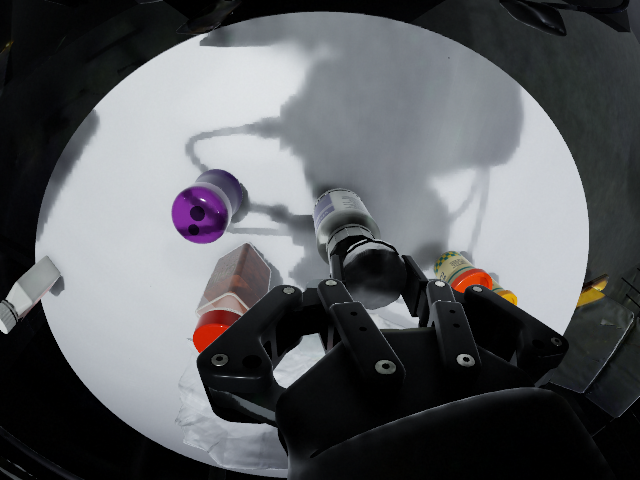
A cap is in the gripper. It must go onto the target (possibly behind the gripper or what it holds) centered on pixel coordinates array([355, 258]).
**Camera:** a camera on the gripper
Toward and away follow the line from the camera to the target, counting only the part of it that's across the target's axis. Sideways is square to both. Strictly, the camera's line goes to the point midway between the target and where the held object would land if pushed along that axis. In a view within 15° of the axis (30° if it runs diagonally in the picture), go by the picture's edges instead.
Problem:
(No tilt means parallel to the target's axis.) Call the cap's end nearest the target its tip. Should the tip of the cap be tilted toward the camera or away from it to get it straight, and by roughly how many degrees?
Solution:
Toward the camera, 11°

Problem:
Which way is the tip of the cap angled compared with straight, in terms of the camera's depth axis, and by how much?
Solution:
Away from the camera, 11°

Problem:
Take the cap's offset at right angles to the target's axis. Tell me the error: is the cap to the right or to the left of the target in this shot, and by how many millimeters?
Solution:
To the right, 6 millimeters

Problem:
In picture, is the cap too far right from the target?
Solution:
Yes

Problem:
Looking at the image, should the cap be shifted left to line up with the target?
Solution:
Yes

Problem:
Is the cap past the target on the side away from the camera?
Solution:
Yes

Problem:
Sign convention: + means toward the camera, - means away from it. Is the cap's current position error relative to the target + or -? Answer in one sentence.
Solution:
The error is -.
